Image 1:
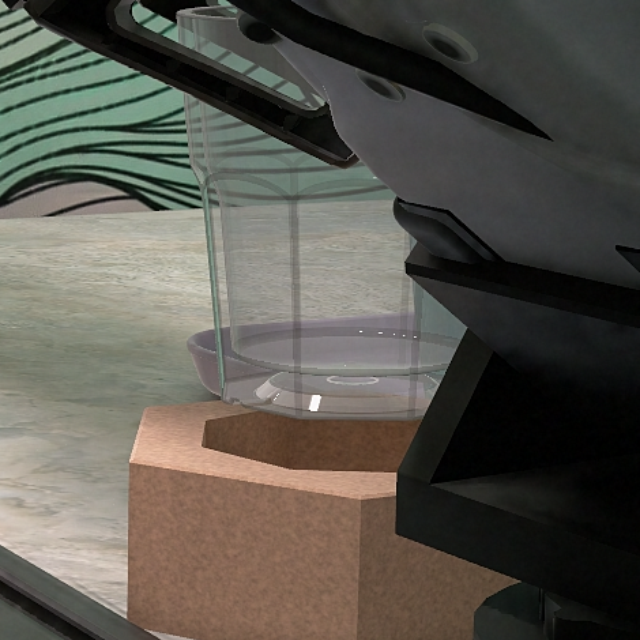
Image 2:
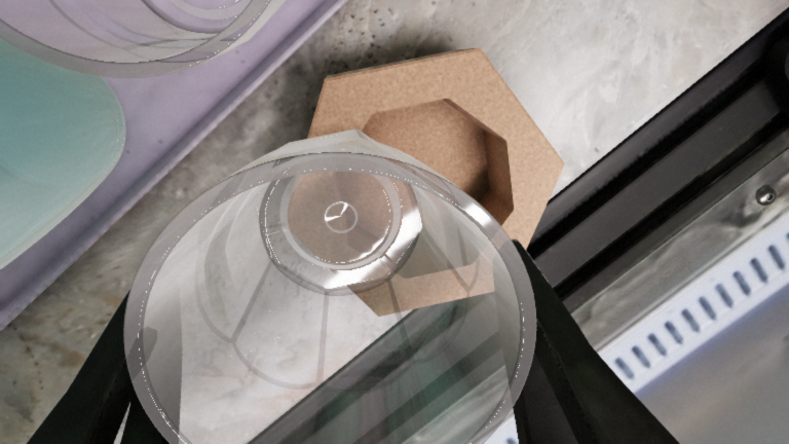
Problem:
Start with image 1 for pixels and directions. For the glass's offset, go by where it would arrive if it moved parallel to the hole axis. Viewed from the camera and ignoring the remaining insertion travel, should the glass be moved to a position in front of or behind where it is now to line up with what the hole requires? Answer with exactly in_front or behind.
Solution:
in_front
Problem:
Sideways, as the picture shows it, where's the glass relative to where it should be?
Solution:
Too far left
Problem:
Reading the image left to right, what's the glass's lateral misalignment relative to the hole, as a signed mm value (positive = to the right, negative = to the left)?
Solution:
-1 mm
